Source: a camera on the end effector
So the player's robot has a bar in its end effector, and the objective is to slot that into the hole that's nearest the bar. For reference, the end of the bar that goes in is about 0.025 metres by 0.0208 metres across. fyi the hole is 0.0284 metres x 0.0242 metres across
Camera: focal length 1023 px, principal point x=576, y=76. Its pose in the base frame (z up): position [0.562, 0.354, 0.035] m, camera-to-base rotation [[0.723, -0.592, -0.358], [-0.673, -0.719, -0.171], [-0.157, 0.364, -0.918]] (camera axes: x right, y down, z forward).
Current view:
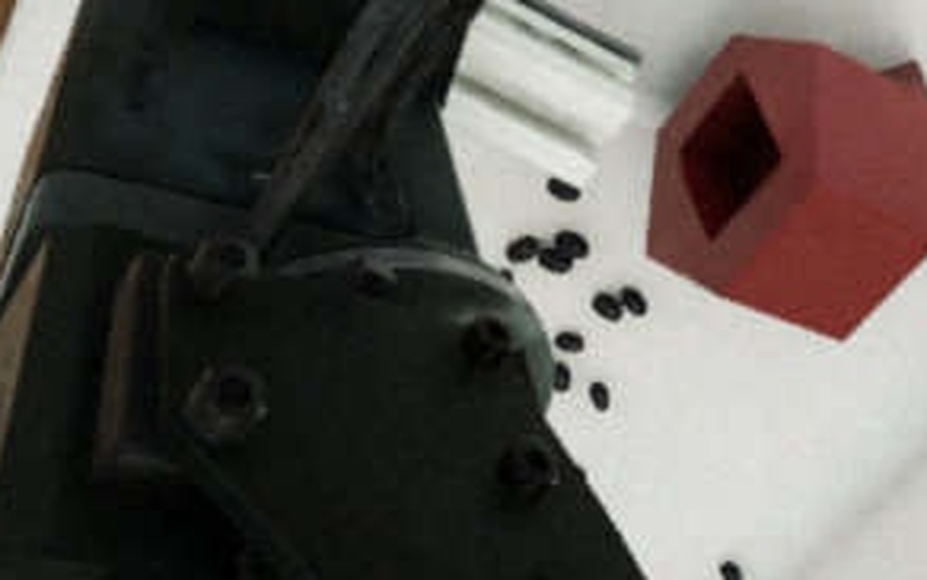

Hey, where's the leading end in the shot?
x=614, y=119
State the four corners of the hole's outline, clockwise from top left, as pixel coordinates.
x=741, y=69, x=787, y=153, x=709, y=244, x=673, y=155
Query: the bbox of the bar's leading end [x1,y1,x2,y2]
[583, 51, 642, 193]
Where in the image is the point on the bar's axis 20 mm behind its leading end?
x=521, y=71
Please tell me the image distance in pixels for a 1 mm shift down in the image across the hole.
5.0
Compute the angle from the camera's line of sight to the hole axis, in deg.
56
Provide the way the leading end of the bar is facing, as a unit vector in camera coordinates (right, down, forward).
[0.88, 0.46, 0.14]
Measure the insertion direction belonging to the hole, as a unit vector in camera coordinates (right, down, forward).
[0.83, 0.37, 0.41]
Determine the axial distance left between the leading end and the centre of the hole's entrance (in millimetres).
24.6
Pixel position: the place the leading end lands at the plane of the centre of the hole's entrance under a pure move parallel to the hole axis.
x=714, y=163
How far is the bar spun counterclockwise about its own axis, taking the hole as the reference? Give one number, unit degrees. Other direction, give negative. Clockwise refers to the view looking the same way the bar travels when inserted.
1
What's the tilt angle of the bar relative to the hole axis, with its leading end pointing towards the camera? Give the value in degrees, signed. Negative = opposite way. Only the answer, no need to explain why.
17
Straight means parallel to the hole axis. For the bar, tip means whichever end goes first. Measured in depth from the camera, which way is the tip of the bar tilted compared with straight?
Toward the camera
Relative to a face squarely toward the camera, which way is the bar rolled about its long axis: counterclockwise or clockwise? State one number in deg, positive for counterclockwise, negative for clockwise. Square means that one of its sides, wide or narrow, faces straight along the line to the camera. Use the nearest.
-24
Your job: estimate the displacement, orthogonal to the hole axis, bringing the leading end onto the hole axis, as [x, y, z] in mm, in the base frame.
[3.5, 0.5, 1.0]
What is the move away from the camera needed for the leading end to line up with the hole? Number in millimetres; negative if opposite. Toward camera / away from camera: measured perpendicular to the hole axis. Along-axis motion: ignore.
-2.5
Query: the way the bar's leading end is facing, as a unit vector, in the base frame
[0.31, -0.95, -0.09]
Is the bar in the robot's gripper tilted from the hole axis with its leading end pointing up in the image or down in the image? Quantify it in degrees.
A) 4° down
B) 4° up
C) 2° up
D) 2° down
A
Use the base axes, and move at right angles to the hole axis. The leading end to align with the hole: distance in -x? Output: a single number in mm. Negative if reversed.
-3.5
